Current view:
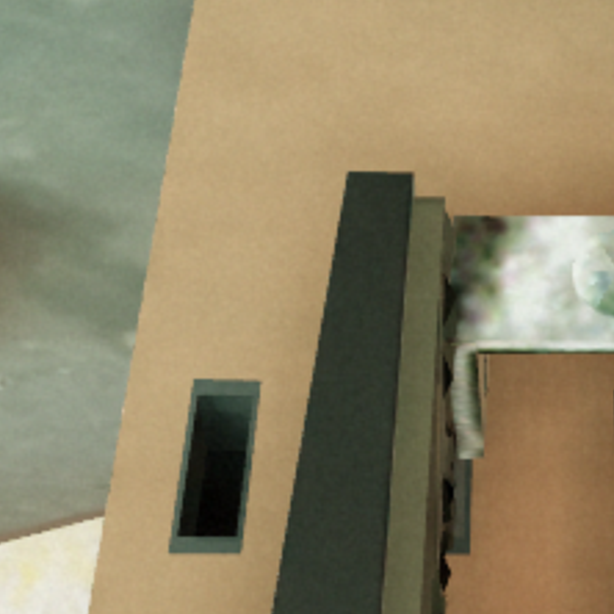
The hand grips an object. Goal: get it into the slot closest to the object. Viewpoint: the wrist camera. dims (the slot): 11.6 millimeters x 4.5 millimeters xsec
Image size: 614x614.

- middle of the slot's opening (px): [438, 466]
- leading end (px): [474, 406]
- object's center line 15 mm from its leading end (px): [468, 323]
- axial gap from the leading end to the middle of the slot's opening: 14.3 mm
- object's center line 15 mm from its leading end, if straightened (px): [495, 326]
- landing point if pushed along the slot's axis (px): [459, 468]

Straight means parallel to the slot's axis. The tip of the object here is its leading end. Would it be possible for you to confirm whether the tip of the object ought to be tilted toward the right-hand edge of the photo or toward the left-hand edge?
It ought to be tilted toward the left-hand edge.

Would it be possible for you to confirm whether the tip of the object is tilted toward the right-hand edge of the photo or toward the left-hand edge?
It is tilted toward the right-hand edge.
